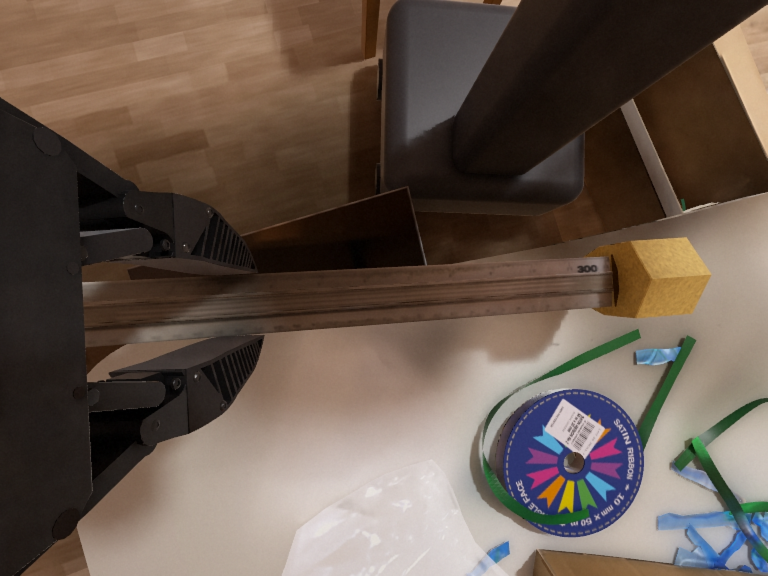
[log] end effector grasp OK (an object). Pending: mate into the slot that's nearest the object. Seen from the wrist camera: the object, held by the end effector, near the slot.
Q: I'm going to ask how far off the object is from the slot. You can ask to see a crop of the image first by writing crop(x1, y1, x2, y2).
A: crop(420, 150, 670, 400)
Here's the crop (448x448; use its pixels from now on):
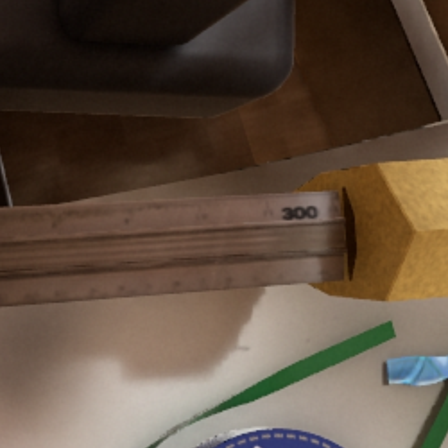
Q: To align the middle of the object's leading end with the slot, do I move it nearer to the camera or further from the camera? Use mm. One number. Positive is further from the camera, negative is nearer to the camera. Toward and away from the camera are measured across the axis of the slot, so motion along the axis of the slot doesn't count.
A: 0
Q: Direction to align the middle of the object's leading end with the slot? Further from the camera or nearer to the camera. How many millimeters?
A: 0 mm
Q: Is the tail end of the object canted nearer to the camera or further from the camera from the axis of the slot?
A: nearer
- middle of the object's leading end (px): (342, 235)
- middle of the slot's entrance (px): (350, 233)
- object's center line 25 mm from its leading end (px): (279, 239)
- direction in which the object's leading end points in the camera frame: [0.98, -0.06, 0.17]
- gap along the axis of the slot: 3 mm
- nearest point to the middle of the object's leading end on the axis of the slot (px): (341, 234)
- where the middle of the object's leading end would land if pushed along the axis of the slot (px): (351, 234)
